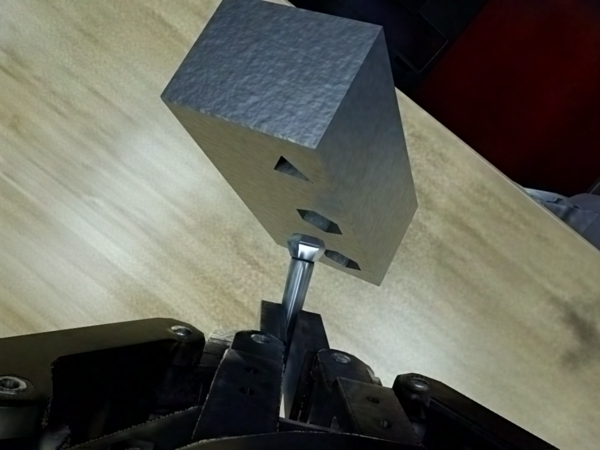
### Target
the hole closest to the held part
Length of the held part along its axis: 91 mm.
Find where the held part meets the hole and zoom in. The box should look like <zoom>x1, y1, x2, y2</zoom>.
<zoom>190, 180, 370, 360</zoom>
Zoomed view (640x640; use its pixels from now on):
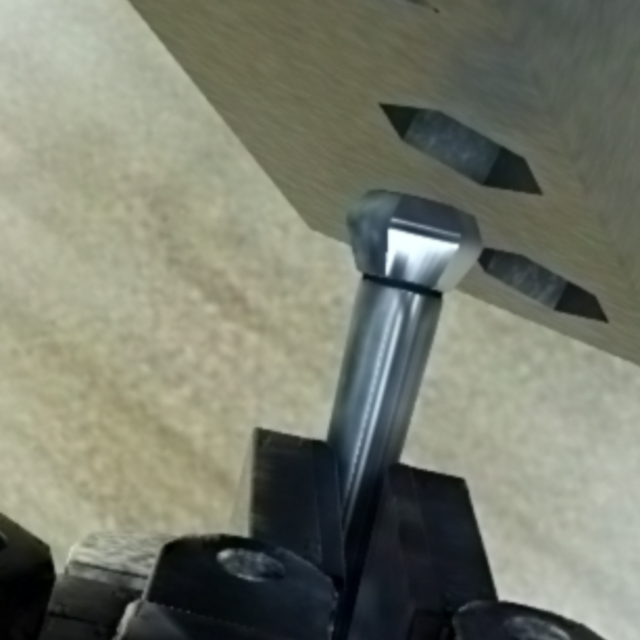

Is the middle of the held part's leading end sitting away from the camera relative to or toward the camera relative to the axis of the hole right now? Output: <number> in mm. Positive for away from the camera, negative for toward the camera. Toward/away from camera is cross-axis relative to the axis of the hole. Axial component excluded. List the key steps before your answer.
Leading end at (423, 199), hole at (461, 149)
Gap along the axis ≈ 6.9 mm
Pushed straight in, it lands at (459, 131)
Its miss has a component of 15.0 px toward the camera
Scale that way ≈ 3.12 px/mm
Offset = 15.0 / 3.12 = 4.8 mm
Final answer: -4.8

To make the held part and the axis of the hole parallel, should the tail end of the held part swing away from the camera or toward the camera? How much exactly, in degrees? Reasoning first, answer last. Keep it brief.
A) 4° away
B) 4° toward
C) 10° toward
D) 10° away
If it were straight, the held part would be seen about 76° from end-on
It's seen about 86° from end-on
Its tail end leans 86 - 76 = 10° away from the camera, so its leading end points toward the camera
Final answer: C
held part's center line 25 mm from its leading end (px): (355, 482)
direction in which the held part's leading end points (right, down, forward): [0.23, -0.97, 0.08]
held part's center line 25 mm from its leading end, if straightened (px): (287, 455)
